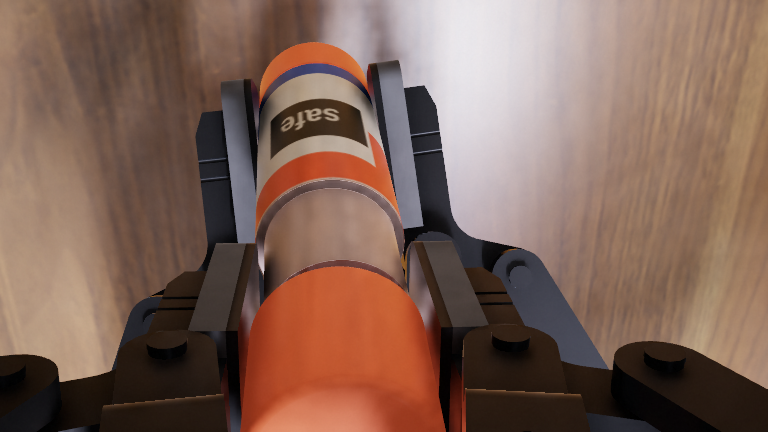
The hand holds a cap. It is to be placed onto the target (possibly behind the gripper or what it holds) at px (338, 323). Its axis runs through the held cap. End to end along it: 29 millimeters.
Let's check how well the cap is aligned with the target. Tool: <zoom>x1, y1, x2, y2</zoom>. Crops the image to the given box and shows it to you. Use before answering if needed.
<zoom>230, 112, 550, 432</zoom>
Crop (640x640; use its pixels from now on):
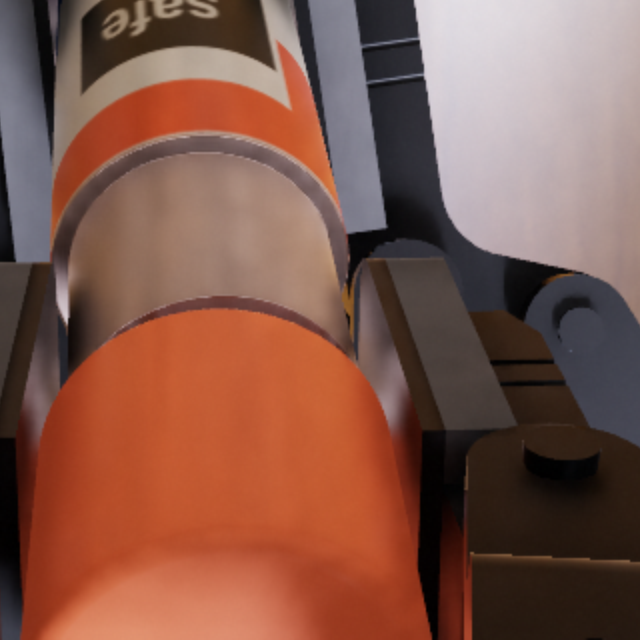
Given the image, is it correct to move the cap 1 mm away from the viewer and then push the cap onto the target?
No. Swing the cap's rear end 5 deg away from the viewer, pivoting on its leading end. Then make that move, and slide it straight on.
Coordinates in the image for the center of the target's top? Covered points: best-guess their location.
x=217, y=423
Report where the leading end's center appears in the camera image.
x=216, y=464
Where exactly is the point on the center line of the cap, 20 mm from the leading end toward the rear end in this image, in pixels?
x=224, y=627
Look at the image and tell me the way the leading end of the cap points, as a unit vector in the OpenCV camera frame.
[-0.07, -0.42, 0.91]
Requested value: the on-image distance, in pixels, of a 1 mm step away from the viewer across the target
10.2
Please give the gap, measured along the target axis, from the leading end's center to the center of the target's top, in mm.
6 mm
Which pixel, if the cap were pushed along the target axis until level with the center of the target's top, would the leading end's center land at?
x=211, y=415
